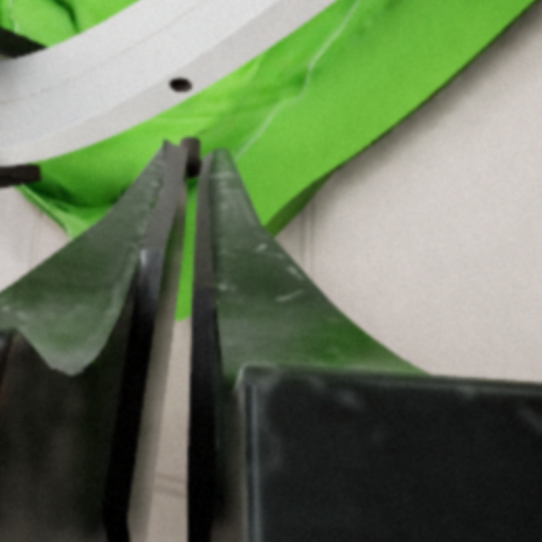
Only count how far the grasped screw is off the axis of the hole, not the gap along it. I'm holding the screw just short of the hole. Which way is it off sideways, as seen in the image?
Right.
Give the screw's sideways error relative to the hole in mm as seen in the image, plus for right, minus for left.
+3 mm
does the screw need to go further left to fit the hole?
yes
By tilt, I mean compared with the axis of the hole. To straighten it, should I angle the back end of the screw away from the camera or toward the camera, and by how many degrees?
Away from the camera, 11 degrees
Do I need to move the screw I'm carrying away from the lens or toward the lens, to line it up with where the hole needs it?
I need to move it toward the lens.
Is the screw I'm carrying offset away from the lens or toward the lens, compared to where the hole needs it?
It's offset away from the lens.
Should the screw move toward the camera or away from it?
toward
